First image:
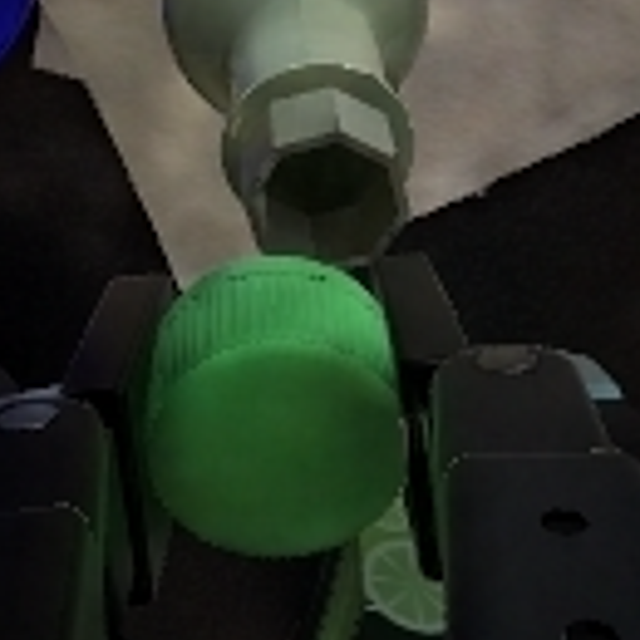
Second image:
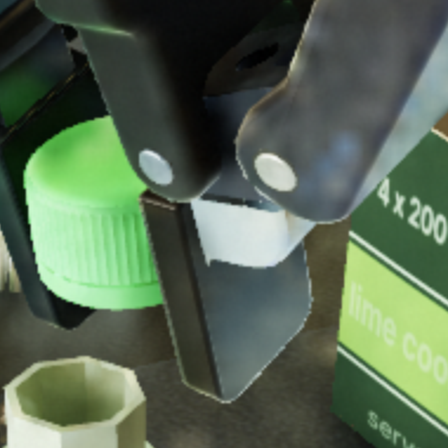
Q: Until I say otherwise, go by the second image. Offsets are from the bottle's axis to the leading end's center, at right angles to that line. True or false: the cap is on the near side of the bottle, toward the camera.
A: True

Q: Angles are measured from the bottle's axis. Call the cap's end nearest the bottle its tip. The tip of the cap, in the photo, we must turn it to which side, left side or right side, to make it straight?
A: left

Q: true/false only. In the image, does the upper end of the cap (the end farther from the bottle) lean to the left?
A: true

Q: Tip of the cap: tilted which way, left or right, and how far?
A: 5.6° to the right

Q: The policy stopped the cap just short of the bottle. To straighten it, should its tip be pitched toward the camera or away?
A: Its tip should be pitched toward the camera.

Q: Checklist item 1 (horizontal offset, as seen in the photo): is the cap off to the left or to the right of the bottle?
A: Right
